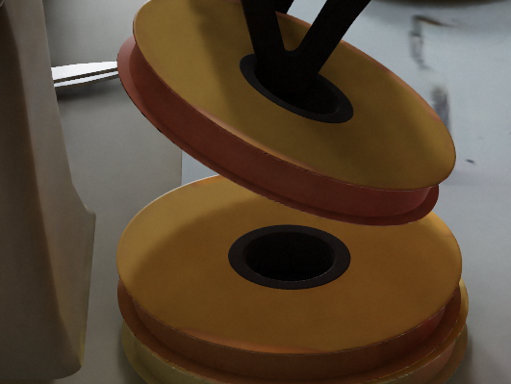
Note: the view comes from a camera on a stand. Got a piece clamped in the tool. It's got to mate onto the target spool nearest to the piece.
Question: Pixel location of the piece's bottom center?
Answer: [278, 125]

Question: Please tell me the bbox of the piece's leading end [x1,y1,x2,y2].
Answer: [116, 29, 437, 226]

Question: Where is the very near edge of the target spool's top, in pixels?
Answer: [287, 352]

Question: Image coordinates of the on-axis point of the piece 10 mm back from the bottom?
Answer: [290, 101]

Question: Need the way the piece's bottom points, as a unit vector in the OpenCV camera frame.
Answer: [-0.42, 0.80, 0.42]

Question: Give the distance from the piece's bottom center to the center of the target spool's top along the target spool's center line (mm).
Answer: 49.2

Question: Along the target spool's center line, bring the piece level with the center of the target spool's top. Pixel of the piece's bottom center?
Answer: [276, 248]

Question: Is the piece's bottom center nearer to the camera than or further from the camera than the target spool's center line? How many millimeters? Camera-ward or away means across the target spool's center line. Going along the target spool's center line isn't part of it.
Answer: 4.9 mm further

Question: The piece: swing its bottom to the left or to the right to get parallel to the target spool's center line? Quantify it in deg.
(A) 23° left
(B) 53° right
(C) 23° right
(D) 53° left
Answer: C

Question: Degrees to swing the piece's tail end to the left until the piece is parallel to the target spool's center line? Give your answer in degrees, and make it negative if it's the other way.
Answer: 23

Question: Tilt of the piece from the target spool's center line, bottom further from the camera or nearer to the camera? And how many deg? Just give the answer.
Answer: 5° nearer

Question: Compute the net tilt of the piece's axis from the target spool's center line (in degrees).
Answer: 24
